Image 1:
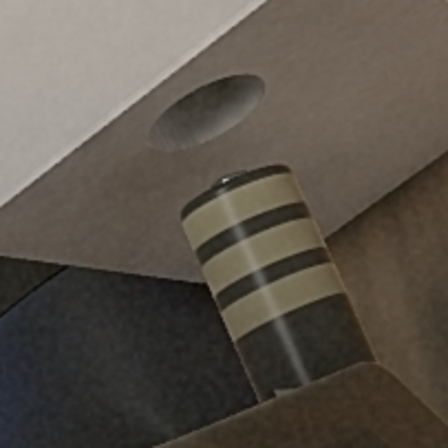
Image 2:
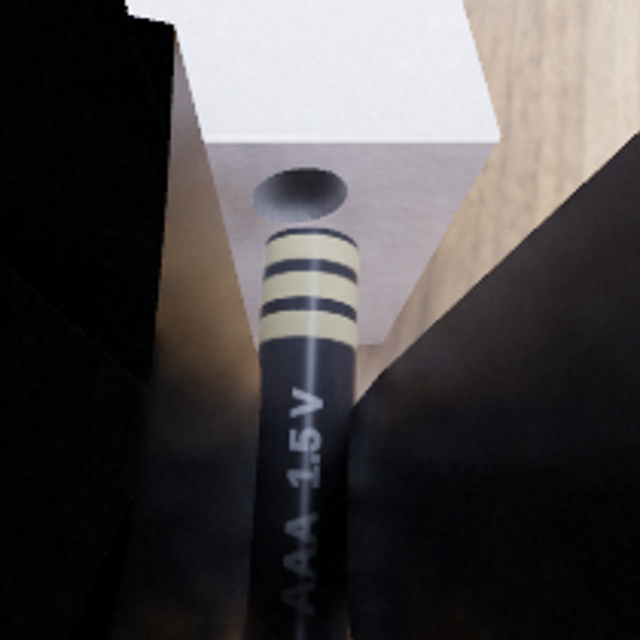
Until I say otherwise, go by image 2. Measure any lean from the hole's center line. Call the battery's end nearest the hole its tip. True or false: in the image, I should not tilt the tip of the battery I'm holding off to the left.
False

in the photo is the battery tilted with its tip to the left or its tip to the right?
right

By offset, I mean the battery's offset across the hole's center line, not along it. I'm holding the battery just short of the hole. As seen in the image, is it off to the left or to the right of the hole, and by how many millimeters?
To the right, 0.8 mm

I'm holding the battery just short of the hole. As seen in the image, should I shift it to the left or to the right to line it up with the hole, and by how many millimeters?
To the left, 0.8 mm

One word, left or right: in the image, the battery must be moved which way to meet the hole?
left

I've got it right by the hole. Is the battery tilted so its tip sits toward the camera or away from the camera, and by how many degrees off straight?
Tip toward the camera, 5°

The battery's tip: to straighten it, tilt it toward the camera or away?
Away, by 5°.

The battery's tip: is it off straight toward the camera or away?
Toward, by 5°.

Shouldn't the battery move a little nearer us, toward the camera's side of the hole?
No

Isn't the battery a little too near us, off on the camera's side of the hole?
Yes

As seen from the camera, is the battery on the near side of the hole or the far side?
near
